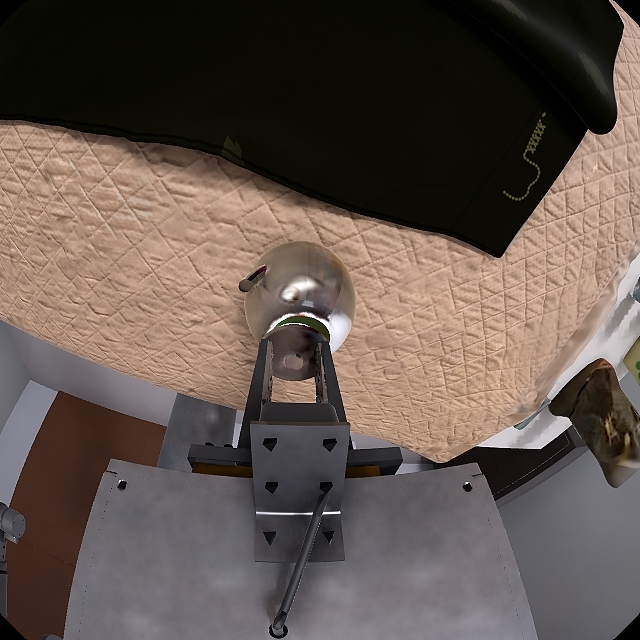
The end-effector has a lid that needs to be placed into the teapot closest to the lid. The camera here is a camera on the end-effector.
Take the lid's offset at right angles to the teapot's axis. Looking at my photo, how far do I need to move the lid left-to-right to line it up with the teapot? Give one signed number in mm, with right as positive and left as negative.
+4.0 mm

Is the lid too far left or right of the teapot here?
left

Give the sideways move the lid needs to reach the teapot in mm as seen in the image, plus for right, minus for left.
+4.0 mm

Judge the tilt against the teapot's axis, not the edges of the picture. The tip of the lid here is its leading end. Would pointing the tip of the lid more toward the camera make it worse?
No

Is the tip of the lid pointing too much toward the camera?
No
